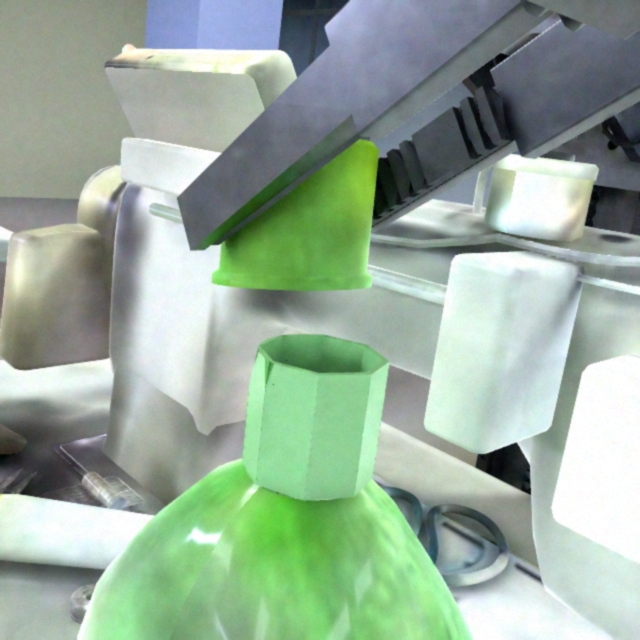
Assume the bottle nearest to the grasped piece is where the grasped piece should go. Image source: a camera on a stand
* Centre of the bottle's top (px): (321, 352)
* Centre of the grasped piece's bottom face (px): (291, 287)
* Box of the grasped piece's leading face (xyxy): [211, 279, 371, 297]
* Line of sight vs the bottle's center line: 72.8 degrees
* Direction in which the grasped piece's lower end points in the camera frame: [-0.02, 0.99, 0.15]
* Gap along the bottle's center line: 12.2 mm
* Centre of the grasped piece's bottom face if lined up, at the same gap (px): (328, 300)
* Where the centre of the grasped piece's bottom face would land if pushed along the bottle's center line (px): (285, 337)
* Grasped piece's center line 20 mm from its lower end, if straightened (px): (301, 201)
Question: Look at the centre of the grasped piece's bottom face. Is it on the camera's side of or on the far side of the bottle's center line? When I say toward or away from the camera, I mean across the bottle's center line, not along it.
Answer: Far side
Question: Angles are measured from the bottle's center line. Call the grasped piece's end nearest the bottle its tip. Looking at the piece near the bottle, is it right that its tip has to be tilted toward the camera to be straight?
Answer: No
